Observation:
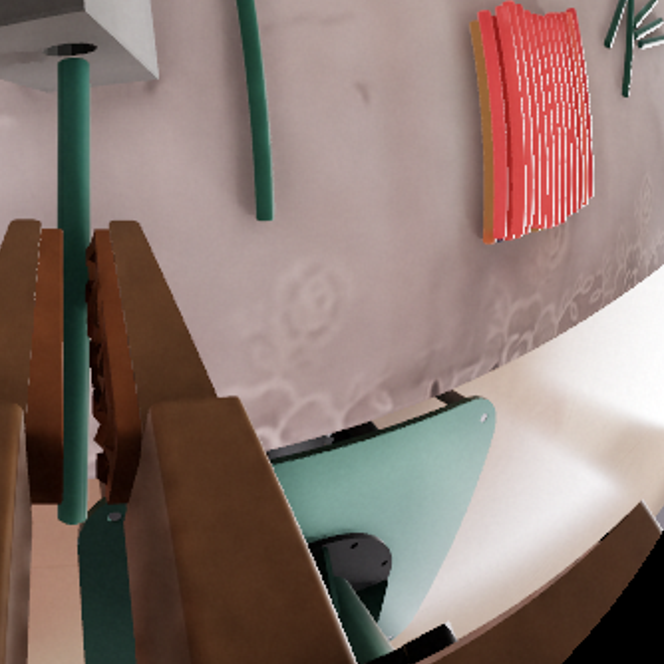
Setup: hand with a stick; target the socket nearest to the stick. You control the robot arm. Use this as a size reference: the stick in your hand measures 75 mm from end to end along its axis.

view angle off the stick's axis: 71°
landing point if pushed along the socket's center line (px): (72, 49)
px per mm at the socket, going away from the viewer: 1.5
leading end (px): (73, 61)
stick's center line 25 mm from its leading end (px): (73, 225)
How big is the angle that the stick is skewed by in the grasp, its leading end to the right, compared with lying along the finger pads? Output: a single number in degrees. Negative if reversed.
0
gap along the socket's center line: 1.9 mm
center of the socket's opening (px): (69, 50)
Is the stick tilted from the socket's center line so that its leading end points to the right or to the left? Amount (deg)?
5° right
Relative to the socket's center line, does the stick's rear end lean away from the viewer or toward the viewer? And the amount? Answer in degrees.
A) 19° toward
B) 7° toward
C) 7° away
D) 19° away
B
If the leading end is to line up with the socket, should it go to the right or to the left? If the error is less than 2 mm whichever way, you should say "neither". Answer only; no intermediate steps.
neither
